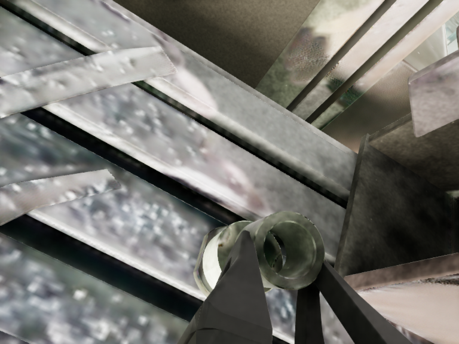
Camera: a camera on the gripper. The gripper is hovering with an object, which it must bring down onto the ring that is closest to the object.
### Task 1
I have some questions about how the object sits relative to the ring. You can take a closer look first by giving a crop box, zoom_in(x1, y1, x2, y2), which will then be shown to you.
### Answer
zoom_in(190, 180, 330, 320)
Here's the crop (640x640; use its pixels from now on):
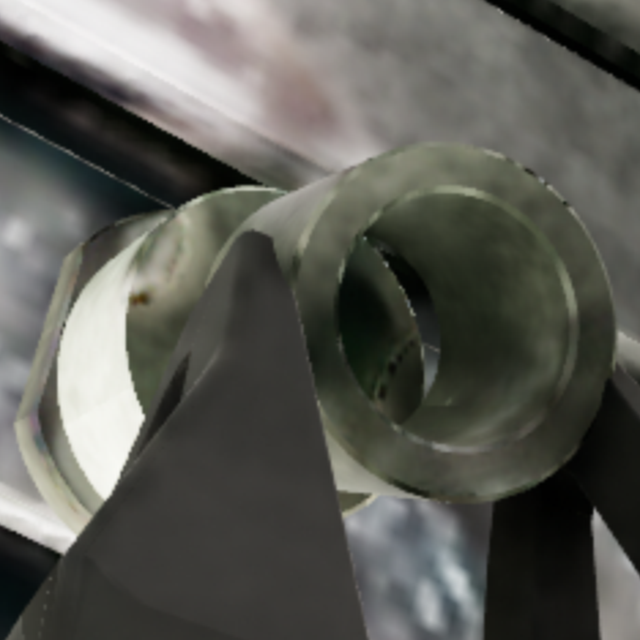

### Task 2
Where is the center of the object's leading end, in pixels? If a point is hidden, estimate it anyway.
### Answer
(340, 334)

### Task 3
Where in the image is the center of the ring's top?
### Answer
(280, 348)

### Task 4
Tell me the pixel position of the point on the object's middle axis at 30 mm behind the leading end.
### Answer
(446, 318)

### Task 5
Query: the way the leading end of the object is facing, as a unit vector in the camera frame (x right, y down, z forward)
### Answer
[-0.25, 0.27, 0.93]

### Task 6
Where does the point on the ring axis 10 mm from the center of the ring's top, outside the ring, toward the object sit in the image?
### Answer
(321, 325)

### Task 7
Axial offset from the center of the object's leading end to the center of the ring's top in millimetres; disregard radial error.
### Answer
6.9 mm

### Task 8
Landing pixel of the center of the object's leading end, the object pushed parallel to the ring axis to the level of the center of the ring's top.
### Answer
(312, 350)

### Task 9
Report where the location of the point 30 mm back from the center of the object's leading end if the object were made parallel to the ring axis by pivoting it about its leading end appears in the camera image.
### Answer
(489, 256)

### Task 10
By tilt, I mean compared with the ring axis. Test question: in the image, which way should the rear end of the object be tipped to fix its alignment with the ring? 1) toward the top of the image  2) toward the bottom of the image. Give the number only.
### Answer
1

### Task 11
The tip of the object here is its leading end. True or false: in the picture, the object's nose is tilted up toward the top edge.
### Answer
True

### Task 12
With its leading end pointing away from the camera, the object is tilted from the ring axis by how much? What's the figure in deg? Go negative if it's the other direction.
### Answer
15

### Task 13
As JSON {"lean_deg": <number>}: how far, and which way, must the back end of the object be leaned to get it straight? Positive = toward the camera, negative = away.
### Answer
{"lean_deg": -15}

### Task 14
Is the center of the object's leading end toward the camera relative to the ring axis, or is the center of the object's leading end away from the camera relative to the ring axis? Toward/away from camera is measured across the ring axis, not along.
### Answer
away

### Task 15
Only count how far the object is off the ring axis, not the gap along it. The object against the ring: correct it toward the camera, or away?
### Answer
toward the camera
